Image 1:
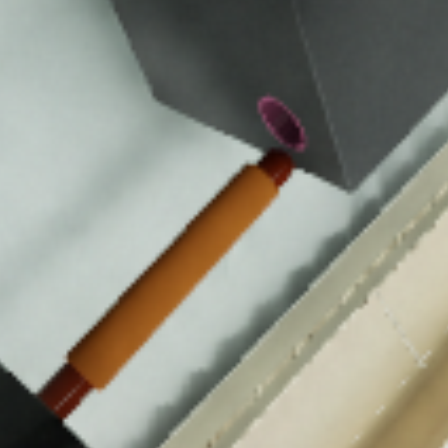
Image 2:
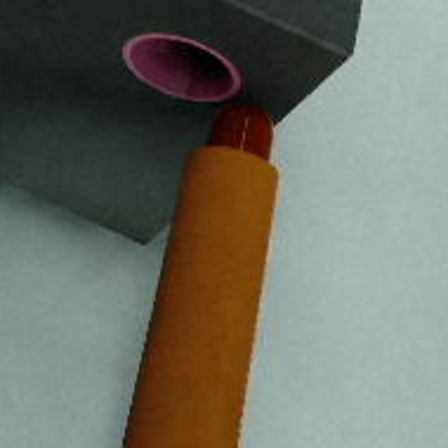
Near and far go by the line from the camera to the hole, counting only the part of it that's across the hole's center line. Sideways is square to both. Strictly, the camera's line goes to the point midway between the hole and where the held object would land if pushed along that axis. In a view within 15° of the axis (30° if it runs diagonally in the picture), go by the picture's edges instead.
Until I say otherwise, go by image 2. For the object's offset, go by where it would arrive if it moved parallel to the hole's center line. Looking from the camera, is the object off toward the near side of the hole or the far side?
Far side
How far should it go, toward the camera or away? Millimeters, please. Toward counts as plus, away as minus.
+3.5 mm
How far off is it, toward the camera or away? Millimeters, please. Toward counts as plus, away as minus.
-3.5 mm
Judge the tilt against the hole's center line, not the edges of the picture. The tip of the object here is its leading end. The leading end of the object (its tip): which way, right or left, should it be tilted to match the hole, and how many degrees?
Right, 2.0°
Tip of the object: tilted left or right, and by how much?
Left by 2.0°
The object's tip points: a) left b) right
a
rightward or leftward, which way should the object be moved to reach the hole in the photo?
leftward
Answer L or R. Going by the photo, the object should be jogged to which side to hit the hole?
L
